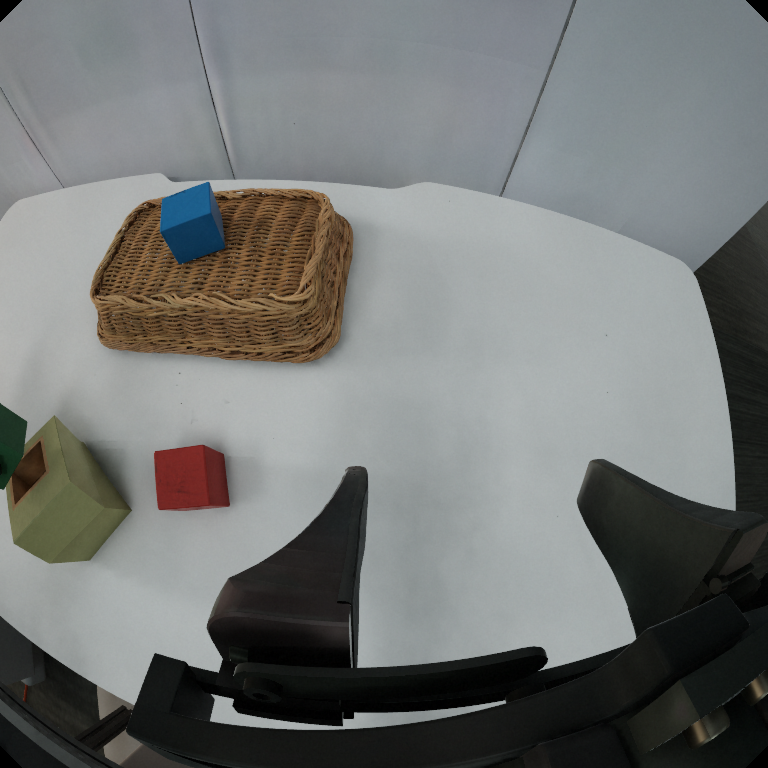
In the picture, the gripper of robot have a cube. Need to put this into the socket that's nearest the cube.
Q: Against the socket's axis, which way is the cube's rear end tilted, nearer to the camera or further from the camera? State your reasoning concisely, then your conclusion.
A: If it were straight, the cube would be seen about 66° from end-on
It's seen about 77° from end-on
Its rear end leans 77 - 66 = 11° further from the camera, so its leading end points nearer to the camera
=> further
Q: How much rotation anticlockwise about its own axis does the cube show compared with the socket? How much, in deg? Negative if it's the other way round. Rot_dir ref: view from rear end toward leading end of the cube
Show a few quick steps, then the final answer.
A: Across its leading end, its midline runs from (5, 472) to (25, 437)
Matched to the socket, that would run from (5, 475) to (26, 435)
So it's rolled about 10° clockwise
=> -10
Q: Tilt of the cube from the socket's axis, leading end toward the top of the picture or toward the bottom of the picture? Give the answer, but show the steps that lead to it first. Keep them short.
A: Leading end at (15, 455)
10 mm back along its center line: (6, 450)
If it were straight, that would be at (8, 449)
The difference has a component of 2.0 px toward the bottom of the picture
At about 1.03 px/mm, that's 2.0 / 1.03 = 1.9 mm
Its rear end leans asin(1.9 / 10) = 11° that way, so its leading end points toward the top of the picture
=> up
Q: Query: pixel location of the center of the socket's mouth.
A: (27, 471)
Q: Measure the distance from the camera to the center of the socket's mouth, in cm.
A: 40.0 cm
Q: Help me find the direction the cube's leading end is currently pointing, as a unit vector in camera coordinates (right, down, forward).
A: [0.32, 0.53, 0.79]
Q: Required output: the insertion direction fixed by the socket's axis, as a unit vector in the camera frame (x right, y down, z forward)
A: [0.09, 0.67, 0.74]
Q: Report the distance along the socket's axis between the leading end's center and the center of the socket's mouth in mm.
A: 20.5 mm
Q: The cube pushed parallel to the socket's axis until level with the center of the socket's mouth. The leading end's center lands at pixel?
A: (29, 468)
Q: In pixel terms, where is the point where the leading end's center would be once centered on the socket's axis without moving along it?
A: (12, 458)
